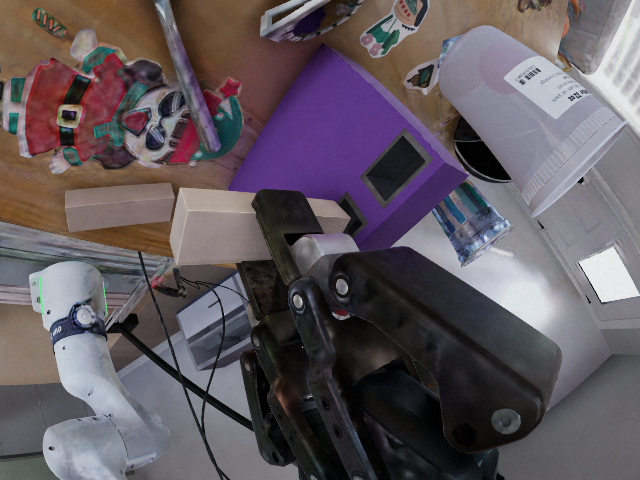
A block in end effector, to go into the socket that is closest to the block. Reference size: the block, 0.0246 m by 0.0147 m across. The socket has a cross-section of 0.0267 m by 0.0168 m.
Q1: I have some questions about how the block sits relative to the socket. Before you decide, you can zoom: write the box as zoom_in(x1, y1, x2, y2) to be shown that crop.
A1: zoom_in(160, 70, 470, 380)
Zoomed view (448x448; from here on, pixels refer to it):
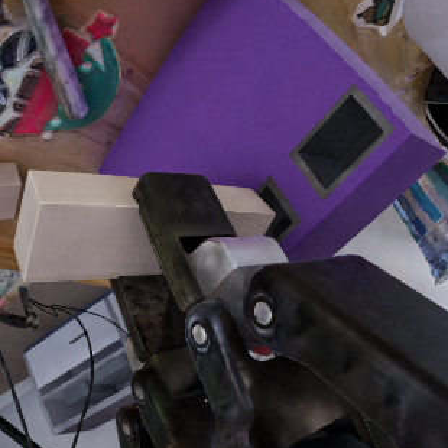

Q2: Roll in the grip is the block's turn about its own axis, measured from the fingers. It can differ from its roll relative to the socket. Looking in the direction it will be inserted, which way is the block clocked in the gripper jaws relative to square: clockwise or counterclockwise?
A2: Counterclockwise

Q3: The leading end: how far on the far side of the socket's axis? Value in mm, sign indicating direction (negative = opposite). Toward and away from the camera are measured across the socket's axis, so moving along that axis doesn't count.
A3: -1.8

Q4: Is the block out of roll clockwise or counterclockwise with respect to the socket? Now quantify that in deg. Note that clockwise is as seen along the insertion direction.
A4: Counterclockwise, 14 degrees

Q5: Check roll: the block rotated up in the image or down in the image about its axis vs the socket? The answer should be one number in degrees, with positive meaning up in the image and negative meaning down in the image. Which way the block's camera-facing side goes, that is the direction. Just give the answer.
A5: 14

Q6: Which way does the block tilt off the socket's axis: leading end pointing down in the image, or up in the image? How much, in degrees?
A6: Down, 2 degrees

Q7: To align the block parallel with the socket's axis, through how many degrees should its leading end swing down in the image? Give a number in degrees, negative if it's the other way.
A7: -2

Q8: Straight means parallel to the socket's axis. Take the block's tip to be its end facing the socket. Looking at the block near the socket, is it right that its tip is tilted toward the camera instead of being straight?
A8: Yes

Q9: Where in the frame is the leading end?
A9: [247, 230]

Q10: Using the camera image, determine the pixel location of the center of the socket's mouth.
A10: [256, 227]

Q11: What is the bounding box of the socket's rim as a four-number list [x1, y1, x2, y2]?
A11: [224, 184, 292, 268]

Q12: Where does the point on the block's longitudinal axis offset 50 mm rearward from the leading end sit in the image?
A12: [113, 227]

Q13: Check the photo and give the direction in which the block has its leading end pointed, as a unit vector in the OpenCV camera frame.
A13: [0.76, -0.01, 0.66]

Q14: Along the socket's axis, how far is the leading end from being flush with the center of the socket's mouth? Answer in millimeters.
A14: 6.9 mm

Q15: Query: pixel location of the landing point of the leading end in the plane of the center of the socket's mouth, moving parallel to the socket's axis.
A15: [260, 230]

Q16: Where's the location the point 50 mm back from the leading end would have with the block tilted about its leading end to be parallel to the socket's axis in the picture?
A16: [122, 233]
